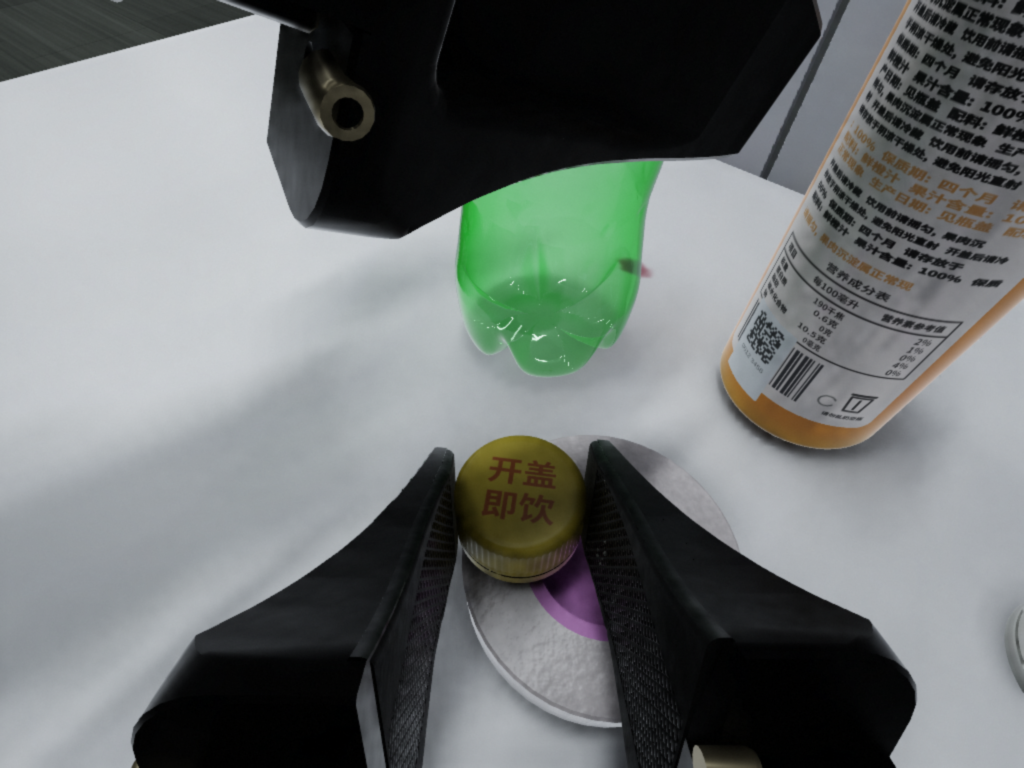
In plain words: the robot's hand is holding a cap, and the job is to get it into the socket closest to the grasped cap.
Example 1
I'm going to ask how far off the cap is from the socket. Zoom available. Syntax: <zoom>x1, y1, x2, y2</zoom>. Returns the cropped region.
<zoom>160, 258, 670, 768</zoom>
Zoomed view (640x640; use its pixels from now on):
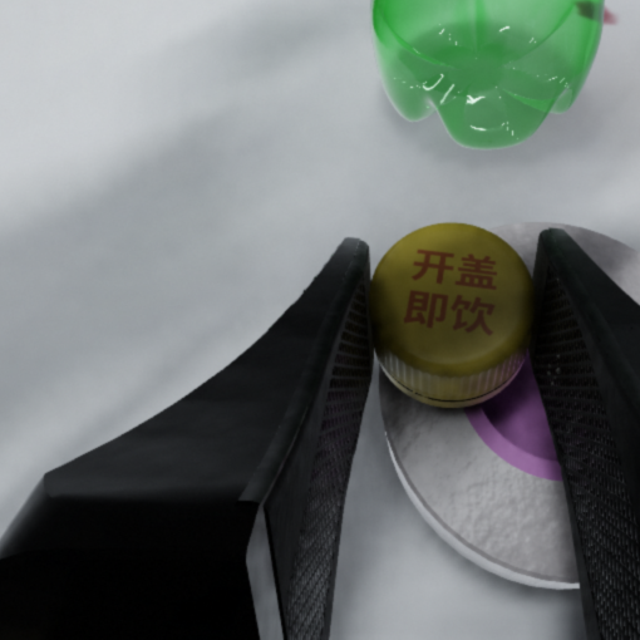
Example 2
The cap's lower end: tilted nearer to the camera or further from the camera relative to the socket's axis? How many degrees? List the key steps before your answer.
If it were straight, the cap would be seen about 22° from end-on
It's seen about 23° from end-on
Its upper end leans 23 - 22 = 1° further from the camera, so its lower end points nearer to the camera
Answer: nearer, 1°
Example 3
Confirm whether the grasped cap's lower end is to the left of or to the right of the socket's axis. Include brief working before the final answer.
Lower end at (450,328), socket at (555,370)
Gap along the axis ≈ 3.7 mm
Pushed straight in, it lands at (450,335)
Its miss has a component of 110.4 px to the left
Scale that way ≈ 5.1 px/mm
Offset = 110.4 / 5.1 = 21.6 mm
Answer: left
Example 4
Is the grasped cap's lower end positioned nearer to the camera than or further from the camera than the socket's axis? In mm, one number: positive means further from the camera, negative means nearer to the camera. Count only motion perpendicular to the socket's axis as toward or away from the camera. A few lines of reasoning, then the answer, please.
Lower end at (450,328), socket at (555,370)
Gap along the axis ≈ 3.7 mm
Pushed straight in, it lands at (450,335)
Its miss has a component of 3.5 px further from the camera
Scale that way ≈ 4.86 px/mm
Offset = 3.5 / 4.86 = 0.7 mm
Answer: 0.7
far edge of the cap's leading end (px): (471,262)
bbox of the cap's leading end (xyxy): [373, 260, 528, 408]
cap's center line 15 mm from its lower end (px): (452,294)
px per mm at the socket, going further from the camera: 5.0
